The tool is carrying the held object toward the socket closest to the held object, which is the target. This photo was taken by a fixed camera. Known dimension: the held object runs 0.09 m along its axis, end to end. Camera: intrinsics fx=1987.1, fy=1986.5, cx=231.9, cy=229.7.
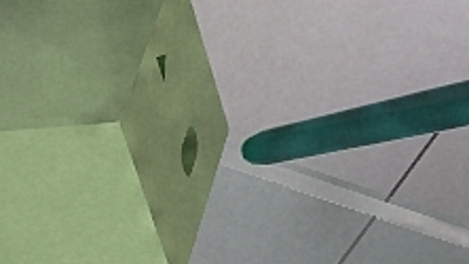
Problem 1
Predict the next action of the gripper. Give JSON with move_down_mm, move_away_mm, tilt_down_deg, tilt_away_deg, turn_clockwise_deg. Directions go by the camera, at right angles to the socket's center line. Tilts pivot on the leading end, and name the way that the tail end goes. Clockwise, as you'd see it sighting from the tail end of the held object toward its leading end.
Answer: {"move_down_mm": -0.7, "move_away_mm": -1.7, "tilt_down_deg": 8, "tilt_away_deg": -2, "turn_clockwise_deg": 0}
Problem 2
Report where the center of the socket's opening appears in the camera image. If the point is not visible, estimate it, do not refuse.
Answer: (189, 151)
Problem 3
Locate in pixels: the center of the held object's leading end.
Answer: (244, 152)
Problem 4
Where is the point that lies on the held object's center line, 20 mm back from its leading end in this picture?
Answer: (388, 120)
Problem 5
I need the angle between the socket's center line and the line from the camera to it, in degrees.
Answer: 72
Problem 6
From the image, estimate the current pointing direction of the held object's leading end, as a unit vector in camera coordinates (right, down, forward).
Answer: [-0.94, 0.20, 0.27]
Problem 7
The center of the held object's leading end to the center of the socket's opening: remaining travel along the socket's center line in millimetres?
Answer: 7 mm
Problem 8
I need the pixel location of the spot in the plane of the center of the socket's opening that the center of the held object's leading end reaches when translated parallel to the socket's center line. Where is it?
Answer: (193, 155)
